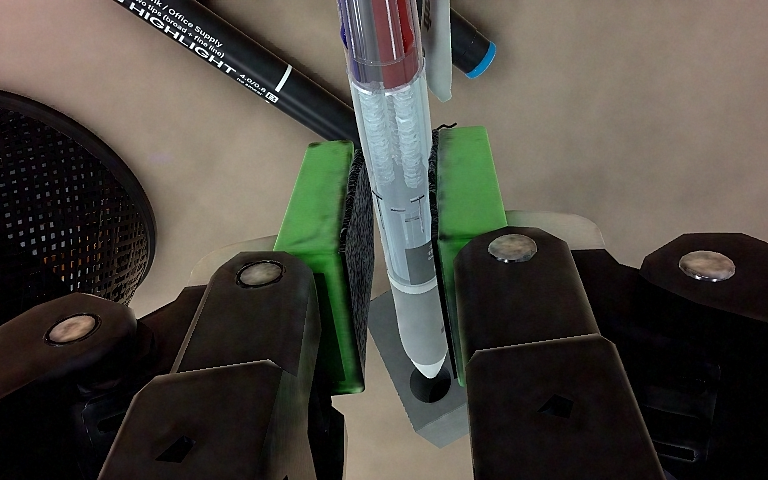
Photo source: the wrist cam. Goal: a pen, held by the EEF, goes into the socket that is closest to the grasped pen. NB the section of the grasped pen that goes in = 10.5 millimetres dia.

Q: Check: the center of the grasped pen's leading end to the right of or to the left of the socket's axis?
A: Right
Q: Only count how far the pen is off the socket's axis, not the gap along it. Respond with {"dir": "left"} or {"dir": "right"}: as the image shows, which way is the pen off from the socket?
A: {"dir": "right"}
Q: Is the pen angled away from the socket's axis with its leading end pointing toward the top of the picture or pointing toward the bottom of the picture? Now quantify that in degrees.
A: 6° down
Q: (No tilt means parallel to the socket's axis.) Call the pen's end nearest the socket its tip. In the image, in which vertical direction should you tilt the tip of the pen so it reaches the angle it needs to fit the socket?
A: Up
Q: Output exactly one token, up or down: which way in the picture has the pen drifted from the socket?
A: down
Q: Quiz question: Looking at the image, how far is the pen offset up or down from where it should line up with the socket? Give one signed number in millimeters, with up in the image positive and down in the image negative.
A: -1.6 mm
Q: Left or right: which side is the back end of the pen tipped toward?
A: Right
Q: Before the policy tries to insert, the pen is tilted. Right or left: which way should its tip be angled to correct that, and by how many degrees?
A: Right, 13 degrees
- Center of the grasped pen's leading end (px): [430, 372]
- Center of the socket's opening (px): [430, 381]
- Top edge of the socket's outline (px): [429, 360]
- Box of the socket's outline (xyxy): [409, 360, 450, 402]
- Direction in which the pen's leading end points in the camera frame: [0.11, 0.54, 0.84]
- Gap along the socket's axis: 13.6 mm
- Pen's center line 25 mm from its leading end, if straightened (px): [398, 341]
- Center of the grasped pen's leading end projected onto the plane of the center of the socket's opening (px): [445, 386]
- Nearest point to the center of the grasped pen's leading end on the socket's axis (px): [414, 367]
